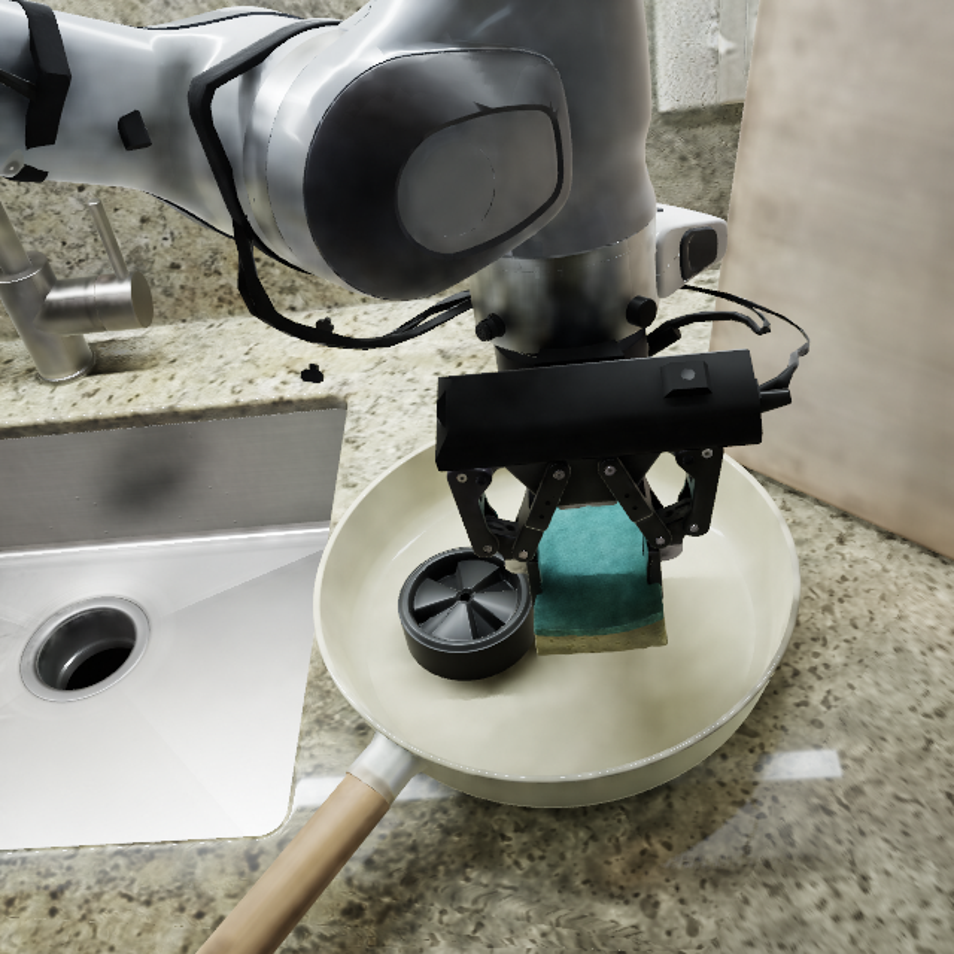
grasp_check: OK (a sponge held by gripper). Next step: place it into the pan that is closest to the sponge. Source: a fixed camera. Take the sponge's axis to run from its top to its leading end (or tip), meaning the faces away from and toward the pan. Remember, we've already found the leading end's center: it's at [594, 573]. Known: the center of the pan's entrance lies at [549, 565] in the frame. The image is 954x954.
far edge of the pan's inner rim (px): [537, 413]
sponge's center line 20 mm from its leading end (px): [592, 550]
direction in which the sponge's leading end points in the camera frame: [0.13, 0.72, 0.68]
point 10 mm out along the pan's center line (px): [548, 553]
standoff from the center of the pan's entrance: 2 mm
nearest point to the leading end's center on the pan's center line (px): [549, 562]
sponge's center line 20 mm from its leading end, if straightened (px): [592, 550]
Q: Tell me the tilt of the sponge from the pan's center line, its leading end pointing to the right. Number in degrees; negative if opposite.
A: 0
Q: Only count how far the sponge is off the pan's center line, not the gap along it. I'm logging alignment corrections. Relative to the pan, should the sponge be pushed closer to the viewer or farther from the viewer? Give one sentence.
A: It should be pushed farther from the viewer.
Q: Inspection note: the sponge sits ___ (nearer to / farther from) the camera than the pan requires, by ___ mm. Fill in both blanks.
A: Nearer to, 12 mm
